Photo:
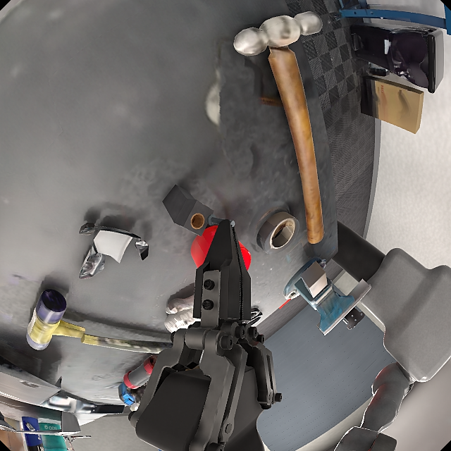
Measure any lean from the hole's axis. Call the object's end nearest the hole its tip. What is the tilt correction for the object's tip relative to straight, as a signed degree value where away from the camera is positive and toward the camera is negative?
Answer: +11.1°
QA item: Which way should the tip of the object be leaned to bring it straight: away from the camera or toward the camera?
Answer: The tip should be leaned 11.1° away from the camera.
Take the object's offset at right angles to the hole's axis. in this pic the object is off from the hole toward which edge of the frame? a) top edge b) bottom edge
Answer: a
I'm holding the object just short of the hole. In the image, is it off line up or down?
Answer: up
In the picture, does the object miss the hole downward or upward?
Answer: It misses upward in the picture.
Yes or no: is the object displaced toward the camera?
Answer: No
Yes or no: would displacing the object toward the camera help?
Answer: Yes
